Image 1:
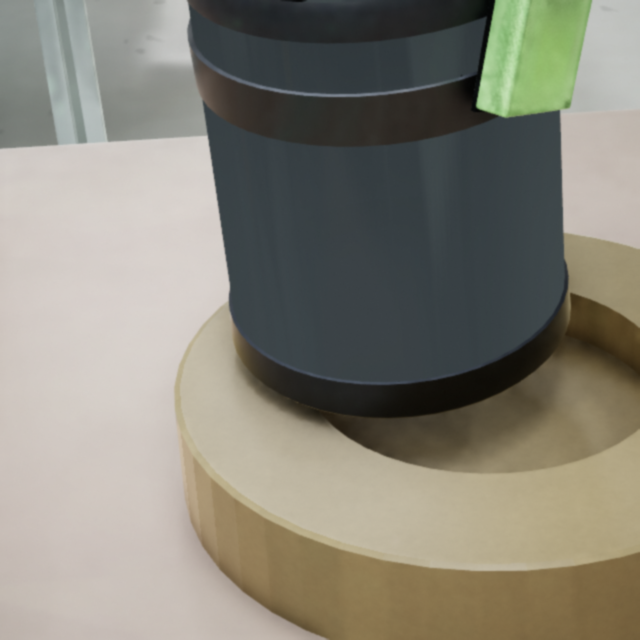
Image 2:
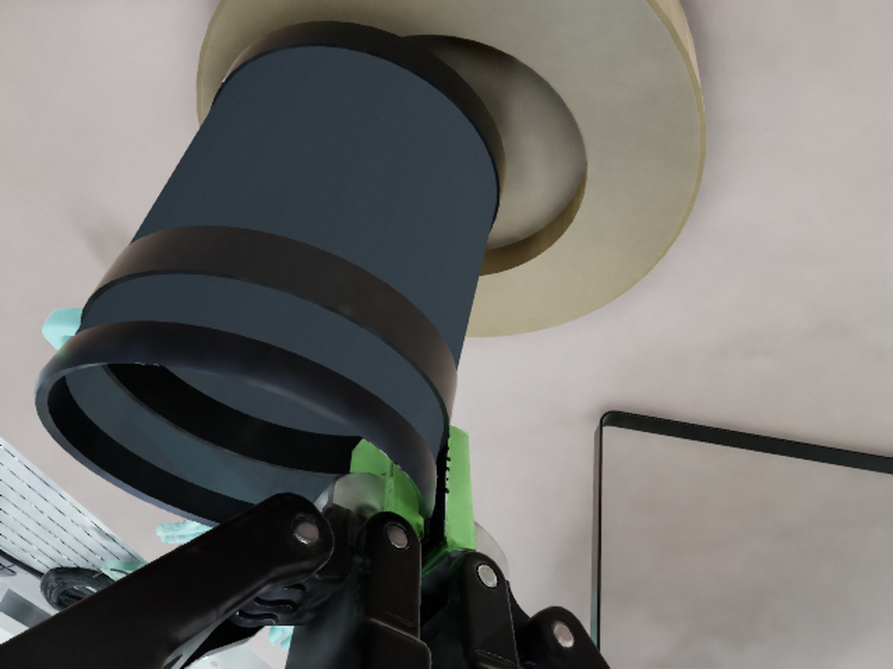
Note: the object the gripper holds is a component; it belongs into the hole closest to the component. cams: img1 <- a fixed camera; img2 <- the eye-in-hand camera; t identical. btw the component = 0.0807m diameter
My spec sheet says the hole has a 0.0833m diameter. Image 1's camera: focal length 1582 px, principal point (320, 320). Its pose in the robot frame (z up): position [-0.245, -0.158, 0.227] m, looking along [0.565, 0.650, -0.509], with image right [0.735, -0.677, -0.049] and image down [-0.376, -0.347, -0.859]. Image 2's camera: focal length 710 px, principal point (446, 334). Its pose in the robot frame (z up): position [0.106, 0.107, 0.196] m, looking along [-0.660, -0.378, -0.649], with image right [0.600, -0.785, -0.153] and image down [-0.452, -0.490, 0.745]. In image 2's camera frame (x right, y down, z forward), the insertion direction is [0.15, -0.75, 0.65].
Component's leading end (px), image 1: (399, 315)
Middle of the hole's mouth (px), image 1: (484, 367)
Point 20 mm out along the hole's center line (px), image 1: (484, 293)
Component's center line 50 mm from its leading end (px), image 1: (383, 131)
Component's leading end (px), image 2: (362, 155)
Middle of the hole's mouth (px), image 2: (441, 173)
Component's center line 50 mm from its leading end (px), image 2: (308, 291)
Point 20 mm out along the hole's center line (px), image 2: (430, 217)
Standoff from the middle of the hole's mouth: 0.77 cm
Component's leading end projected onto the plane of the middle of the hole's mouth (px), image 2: (369, 140)
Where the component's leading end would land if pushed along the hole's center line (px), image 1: (400, 342)

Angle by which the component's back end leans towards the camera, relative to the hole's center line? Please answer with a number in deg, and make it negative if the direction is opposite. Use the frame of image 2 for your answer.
-5.2

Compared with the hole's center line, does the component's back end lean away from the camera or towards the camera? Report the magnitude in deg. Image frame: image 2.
Away, 5.2 degrees

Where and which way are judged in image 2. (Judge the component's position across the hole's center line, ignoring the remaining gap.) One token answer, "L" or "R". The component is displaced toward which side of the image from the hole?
L

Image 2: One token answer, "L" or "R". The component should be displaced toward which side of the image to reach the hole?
R

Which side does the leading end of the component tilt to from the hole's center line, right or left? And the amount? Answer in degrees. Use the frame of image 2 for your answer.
Right, 0.6 degrees

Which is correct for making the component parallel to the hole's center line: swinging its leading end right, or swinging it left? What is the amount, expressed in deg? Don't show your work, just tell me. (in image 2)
Left, 0.6 degrees

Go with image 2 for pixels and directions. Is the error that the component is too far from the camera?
No

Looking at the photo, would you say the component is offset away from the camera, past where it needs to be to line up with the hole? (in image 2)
No

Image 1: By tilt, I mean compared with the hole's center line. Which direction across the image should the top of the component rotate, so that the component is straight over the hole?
Right

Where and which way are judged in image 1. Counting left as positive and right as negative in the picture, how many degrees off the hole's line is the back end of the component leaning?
2.7°
